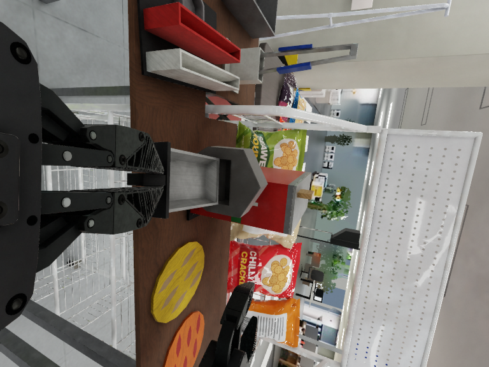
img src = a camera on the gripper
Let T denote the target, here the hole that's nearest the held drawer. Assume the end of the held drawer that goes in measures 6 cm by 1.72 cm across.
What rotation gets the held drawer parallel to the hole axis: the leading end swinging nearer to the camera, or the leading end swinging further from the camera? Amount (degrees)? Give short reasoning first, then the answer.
If it were straight, the held drawer would be seen about 33° from end-on
It's seen about 30° from end-on
Its tail end leans 33 - 30 = 3° nearer to the camera, so its leading end points further from the camera
Answer: 3° nearer
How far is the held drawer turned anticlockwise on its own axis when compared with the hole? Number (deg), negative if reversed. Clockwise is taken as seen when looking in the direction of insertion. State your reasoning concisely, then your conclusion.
Across its leading end, its midline runs from (212, 204) to (213, 158)
Matched to the hole, that would run from (210, 203) to (215, 158)
So it's rolled about 6° anticlockwise
Answer: 6
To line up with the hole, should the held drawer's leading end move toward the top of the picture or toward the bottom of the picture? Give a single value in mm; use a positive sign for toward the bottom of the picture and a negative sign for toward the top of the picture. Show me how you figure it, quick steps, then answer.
Leading end at (213, 181), hole at (223, 182)
Gap along the axis ≈ 11.3 mm
Pushed straight in, it lands at (217, 179)
Its miss has a component of 4.2 px toward the top of the picture
Scale that way ≈ 0.74 px/mm
Offset = 4.2 / 0.74 = 5.7 mm
Answer: 5.7
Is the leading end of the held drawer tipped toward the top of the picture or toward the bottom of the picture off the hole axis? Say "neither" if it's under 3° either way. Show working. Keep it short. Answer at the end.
Leading end at (213, 181)
50 mm back along its center line: (190, 180)
If it were straight, that would be at (190, 188)
The difference has a component of 7.3 px toward the top of the picture
At about 0.9 px/mm, that's 7.3 / 0.9 = 8.1 mm
Its tail end leans asin(8.1 / 50) = 9° that way, so its leading end points toward the bottom of the picture
Answer: Down
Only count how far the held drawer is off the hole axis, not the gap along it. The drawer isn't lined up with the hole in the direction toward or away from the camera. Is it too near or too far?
Too far
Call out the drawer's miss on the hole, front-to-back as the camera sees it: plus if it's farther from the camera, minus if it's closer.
+7.8 mm
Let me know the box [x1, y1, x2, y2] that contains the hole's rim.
[216, 158, 231, 205]
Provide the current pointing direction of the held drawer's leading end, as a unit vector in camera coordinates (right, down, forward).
[0.38, 0.00, 0.92]
